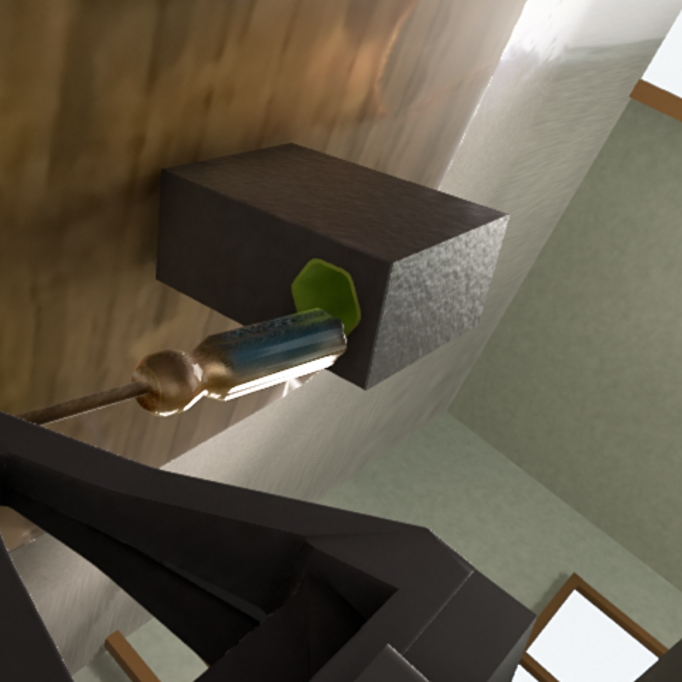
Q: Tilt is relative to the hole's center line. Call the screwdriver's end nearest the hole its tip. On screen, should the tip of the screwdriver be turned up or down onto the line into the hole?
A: up
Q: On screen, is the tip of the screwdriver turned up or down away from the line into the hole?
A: down
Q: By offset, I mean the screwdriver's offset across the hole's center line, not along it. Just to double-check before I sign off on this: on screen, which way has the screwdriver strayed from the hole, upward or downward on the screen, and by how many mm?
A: Downward, 7.7 mm
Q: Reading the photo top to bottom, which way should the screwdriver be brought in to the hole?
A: Toward the top
